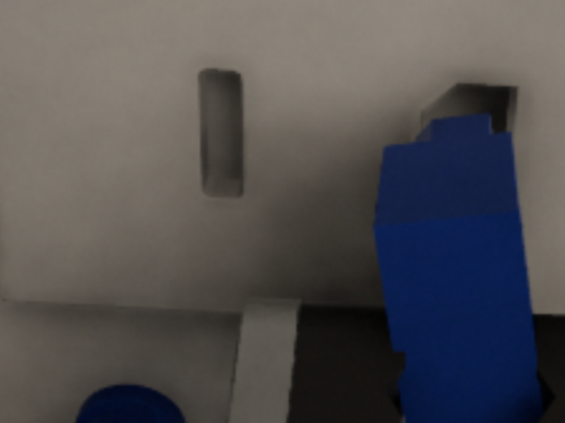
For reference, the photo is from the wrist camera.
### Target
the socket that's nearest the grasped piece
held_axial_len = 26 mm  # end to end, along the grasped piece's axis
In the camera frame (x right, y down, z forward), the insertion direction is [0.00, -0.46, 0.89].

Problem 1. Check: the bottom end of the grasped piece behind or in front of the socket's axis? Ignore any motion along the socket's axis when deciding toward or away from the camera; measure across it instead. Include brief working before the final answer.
Leading end at (460, 189), socket at (465, 157)
Gap along the axis ≈ 9.4 mm
Pushed straight in, it lands at (461, 140)
Its miss has a component of 16.5 px toward the viewer
Scale that way ≈ 7.65 px/mm
Offset = 16.5 / 7.65 = 2.2 mm
=> in front

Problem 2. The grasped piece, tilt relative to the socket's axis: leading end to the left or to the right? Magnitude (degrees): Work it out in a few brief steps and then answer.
Leading end at (460, 189)
20 mm back along its center line: (460, 288)
If it were straight, that would be at (457, 313)
The difference has a component of 2.7 px to the right
At about 11.11 px/mm, that's 2.7 / 11.11 = 0.2 mm
Its rear end leans asin(0.2 / 20) = 1° that way, so its leading end points to the left
=> left, 1°

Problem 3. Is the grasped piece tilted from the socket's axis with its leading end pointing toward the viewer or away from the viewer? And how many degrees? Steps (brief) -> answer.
Leading end at (460, 189)
20 mm back along its center line: (460, 288)
If it were straight, that would be at (457, 313)
The difference has a component of 24.1 px toward the viewer
At about 8.83 px/mm, that's 24.1 / 8.83 = 2.7 mm
Its rear end leans asin(2.7 / 20) = 8° that way, so its leading end points away from the viewer
=> away, 8°

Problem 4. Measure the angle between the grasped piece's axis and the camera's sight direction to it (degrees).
26°

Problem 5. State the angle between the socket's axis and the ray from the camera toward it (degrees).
33°

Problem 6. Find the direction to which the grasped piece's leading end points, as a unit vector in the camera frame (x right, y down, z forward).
[-0.01, -0.33, 0.94]

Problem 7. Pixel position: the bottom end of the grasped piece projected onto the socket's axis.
(464, 206)

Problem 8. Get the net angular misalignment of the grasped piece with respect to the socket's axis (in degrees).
8°
